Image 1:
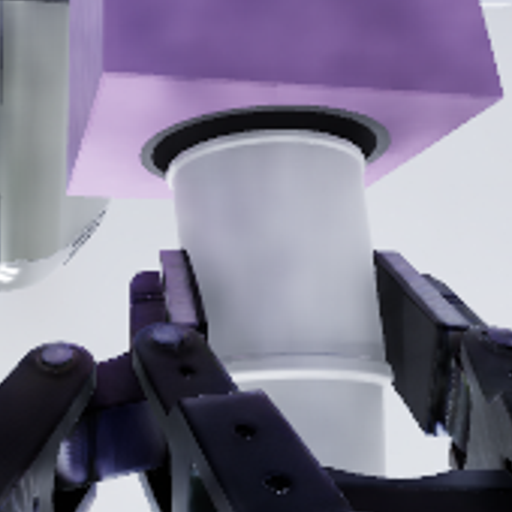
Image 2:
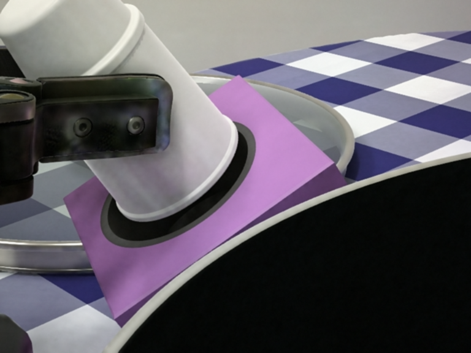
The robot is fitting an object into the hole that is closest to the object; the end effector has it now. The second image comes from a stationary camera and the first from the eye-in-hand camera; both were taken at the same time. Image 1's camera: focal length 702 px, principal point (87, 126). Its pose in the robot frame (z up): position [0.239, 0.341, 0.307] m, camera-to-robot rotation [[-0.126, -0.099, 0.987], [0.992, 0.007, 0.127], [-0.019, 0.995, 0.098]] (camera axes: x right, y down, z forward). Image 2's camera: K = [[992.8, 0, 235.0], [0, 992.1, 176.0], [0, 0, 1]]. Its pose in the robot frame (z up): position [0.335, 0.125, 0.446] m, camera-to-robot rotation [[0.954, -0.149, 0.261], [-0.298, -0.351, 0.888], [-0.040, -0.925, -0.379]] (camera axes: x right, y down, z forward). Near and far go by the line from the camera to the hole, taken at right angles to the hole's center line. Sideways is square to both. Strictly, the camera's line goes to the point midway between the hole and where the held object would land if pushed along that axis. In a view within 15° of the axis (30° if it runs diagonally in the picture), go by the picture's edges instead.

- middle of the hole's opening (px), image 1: (261, 154)
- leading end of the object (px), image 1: (263, 169)
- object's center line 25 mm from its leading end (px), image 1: (274, 272)
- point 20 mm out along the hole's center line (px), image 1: (269, 236)
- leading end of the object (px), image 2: (177, 168)
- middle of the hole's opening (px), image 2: (176, 181)
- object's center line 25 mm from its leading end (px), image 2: (130, 110)
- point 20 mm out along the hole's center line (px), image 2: (141, 133)
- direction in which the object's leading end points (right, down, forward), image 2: [0.52, 0.68, 0.51]
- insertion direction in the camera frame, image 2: [0.48, 0.72, 0.50]
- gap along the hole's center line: 2.8 mm
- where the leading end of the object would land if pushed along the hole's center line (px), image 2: (182, 174)
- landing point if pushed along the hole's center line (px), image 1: (262, 158)

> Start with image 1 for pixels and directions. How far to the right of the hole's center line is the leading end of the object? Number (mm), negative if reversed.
0.2

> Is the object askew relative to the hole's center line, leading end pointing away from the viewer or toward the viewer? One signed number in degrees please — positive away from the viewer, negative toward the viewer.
3

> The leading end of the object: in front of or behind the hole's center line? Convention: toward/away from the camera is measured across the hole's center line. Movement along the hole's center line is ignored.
behind

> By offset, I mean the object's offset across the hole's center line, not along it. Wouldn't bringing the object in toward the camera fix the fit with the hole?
Yes
